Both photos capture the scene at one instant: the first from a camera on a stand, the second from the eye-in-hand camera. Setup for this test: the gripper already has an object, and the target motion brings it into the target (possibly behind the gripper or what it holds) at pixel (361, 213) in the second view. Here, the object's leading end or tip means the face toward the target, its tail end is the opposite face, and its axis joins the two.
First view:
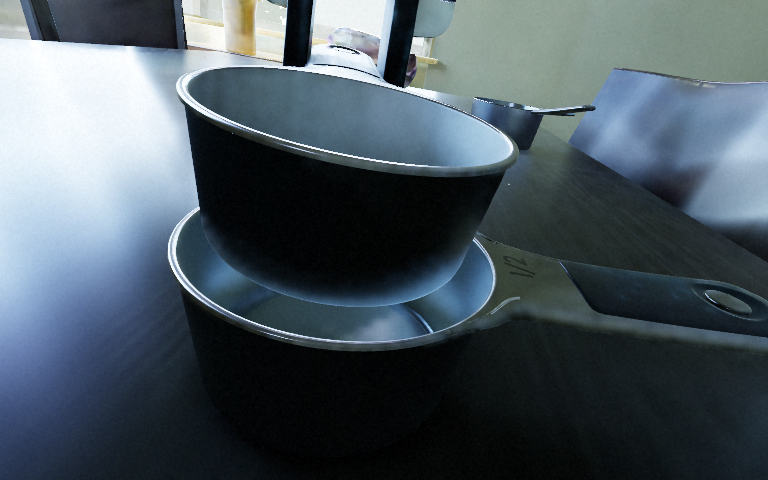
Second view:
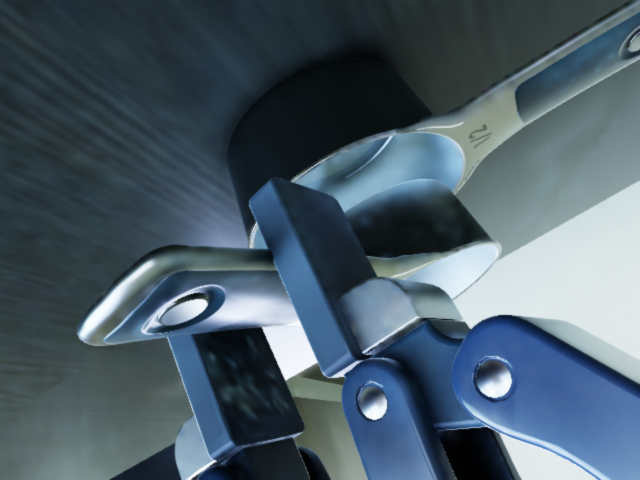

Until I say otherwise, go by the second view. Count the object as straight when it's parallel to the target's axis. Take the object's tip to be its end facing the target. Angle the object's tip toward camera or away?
away
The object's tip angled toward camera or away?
toward
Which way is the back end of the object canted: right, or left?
It's canted right.
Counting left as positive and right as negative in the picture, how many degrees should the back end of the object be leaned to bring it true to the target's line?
4°
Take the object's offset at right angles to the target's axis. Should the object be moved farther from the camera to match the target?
No
